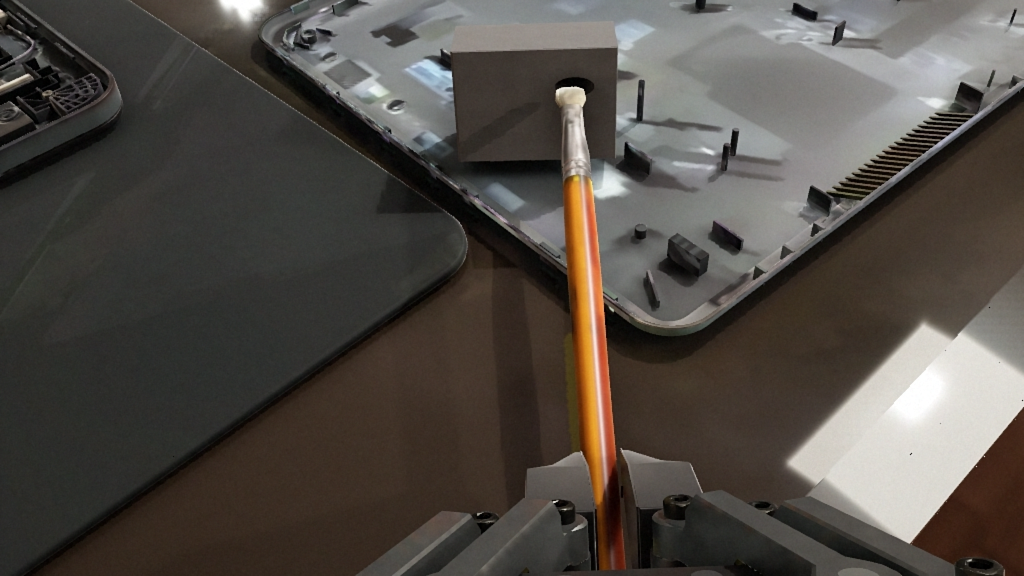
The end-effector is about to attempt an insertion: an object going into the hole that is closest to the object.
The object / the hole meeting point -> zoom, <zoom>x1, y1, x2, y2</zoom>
<zoom>520, 50, 640, 170</zoom>
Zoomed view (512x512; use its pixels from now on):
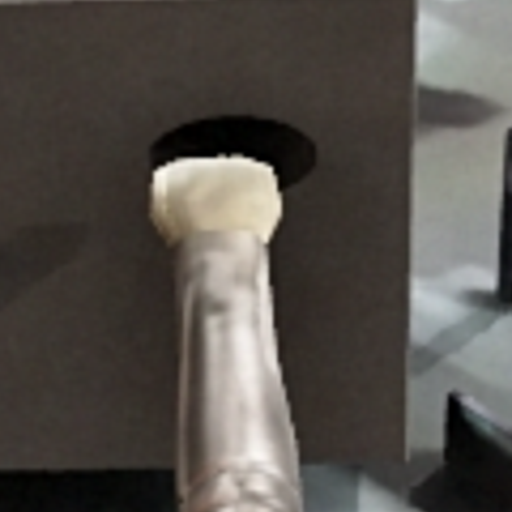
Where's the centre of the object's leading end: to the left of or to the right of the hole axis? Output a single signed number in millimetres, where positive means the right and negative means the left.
-1.5
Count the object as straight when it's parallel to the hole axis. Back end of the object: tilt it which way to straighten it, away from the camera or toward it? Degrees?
Toward the camera, 18°
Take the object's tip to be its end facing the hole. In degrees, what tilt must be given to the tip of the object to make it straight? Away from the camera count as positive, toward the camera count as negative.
+18°
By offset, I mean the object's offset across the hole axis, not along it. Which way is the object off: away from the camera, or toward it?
toward
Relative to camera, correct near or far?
Far
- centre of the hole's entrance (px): (232, 157)
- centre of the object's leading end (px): (212, 160)
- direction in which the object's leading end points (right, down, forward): [-0.01, -0.78, 0.63]
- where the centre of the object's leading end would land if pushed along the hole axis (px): (210, 137)
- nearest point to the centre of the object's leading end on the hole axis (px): (233, 180)
